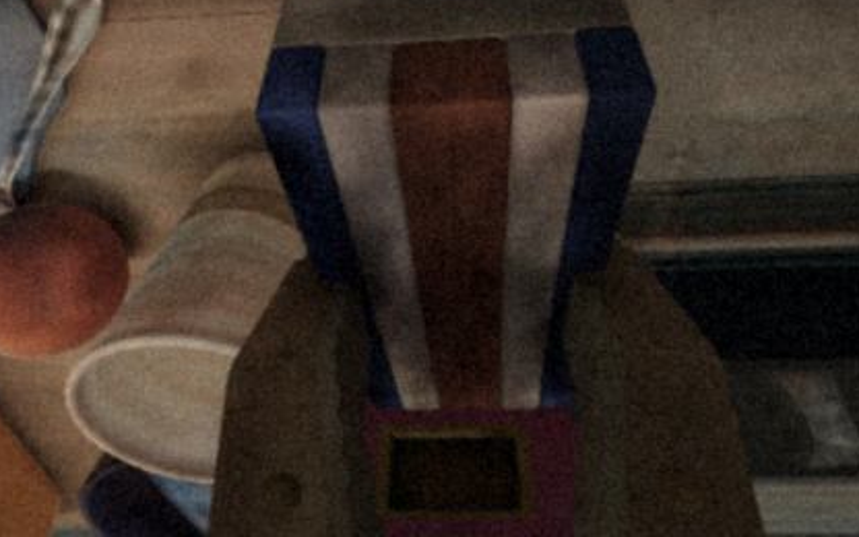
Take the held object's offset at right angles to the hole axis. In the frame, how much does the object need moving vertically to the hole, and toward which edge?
1.6 mm, toward the top edge

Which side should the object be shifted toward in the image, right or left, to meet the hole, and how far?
Left, 10.7 mm

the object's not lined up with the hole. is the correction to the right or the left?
to the left
